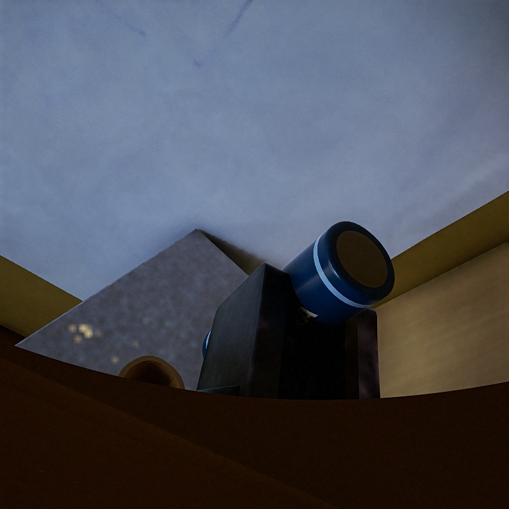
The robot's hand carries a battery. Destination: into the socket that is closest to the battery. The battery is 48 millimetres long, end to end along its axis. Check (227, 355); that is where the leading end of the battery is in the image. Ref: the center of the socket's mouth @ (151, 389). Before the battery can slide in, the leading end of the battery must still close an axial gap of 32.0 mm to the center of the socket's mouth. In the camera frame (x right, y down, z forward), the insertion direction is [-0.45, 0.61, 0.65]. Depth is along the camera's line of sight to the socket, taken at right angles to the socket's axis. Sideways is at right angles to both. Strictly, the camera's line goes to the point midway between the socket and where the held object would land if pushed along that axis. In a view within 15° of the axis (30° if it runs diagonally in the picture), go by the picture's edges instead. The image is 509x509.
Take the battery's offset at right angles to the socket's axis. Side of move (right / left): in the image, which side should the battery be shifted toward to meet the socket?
Left

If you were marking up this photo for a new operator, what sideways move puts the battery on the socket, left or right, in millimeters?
Left, 9.5 mm

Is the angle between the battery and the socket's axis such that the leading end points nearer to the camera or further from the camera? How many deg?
5° further

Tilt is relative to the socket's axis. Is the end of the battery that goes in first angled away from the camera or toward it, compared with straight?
away

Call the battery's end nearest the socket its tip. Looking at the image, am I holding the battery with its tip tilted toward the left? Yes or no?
Yes

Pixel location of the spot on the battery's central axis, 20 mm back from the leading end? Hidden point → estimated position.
(271, 321)

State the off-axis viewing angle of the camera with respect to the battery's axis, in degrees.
34

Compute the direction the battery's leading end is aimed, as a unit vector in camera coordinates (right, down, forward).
[-0.49, 0.49, 0.72]

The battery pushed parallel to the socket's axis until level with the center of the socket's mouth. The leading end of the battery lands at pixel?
(179, 410)

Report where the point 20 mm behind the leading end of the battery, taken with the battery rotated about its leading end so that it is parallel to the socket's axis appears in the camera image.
(267, 308)

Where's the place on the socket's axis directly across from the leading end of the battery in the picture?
(194, 330)
